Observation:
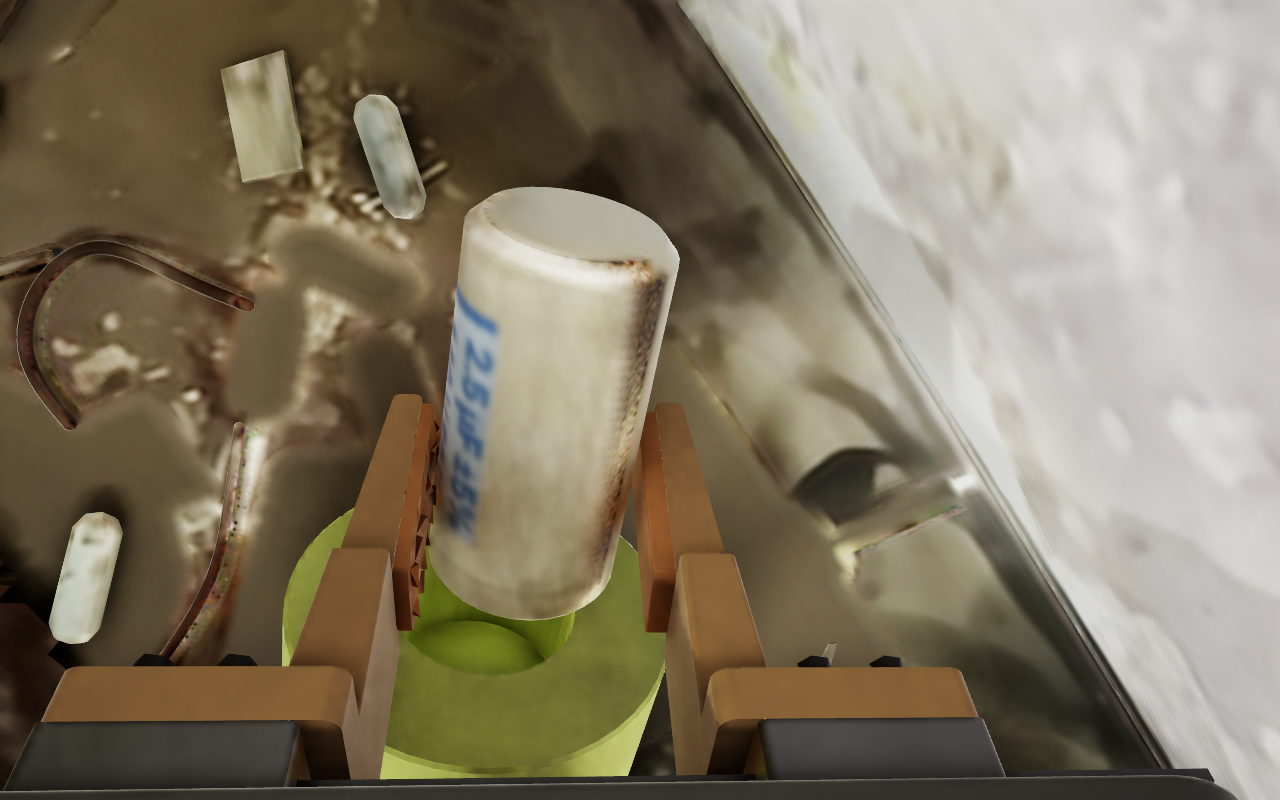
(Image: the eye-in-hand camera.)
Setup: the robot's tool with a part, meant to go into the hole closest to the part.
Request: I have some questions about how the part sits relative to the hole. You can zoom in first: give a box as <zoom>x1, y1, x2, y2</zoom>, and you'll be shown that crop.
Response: <zoom>70, 50, 820, 800</zoom>
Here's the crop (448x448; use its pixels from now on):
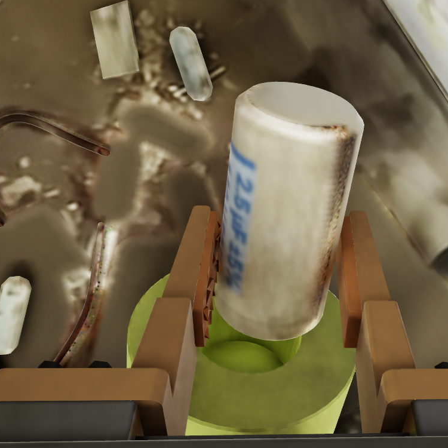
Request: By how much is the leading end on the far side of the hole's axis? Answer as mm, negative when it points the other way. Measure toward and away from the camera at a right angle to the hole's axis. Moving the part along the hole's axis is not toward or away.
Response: -5.6
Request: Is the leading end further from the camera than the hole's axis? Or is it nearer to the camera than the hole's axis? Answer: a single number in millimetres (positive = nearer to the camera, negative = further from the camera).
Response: 5.6
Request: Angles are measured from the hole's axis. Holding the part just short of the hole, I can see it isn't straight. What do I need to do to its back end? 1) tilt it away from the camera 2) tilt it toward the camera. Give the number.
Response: 2
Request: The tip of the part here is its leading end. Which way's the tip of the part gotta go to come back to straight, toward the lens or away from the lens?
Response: Away
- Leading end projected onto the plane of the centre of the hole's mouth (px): (260, 346)
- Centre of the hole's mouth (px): (248, 329)
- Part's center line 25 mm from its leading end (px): (283, 228)
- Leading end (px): (269, 303)
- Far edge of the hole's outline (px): (256, 292)
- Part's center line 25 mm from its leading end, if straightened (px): (283, 231)
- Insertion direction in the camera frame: [-0.21, 0.81, 0.55]
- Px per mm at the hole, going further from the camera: 2.5
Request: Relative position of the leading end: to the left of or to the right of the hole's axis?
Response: Right
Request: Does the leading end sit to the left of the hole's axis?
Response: No
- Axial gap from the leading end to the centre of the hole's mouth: 17.4 mm
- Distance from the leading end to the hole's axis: 7.1 mm
